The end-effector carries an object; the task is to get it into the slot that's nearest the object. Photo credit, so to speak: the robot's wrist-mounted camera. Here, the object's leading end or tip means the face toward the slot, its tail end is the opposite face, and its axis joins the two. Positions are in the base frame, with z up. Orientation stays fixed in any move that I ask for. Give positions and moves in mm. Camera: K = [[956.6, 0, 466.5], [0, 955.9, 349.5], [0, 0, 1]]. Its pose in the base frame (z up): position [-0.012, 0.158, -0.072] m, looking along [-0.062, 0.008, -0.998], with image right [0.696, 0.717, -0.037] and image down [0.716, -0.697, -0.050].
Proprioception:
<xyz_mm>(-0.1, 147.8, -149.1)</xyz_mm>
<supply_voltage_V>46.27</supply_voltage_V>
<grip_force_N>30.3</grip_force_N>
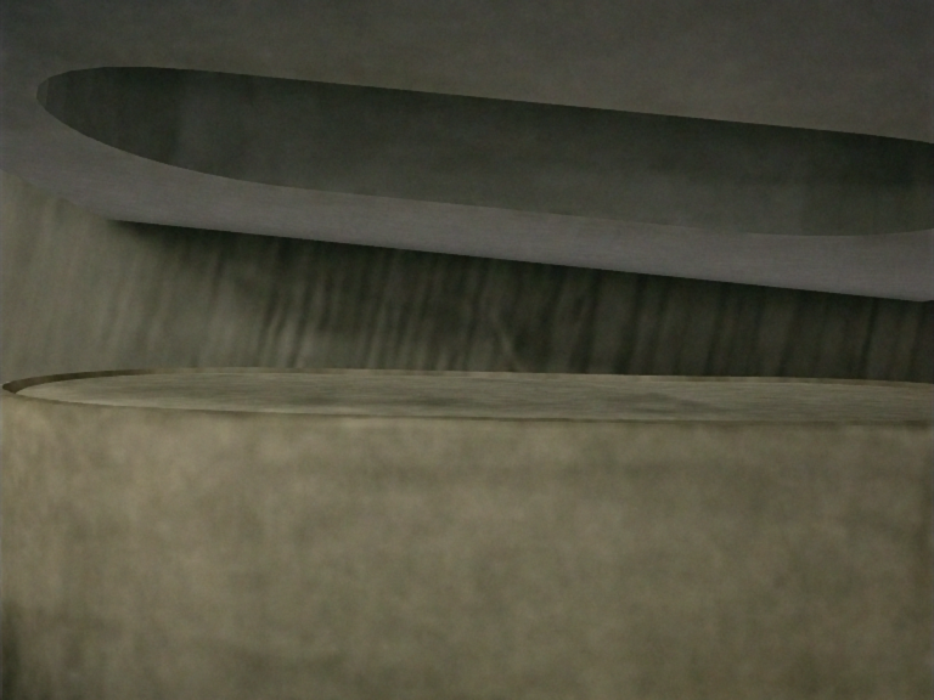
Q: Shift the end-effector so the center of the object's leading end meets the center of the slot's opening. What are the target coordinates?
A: (-12.5, 159.8, -156.5)
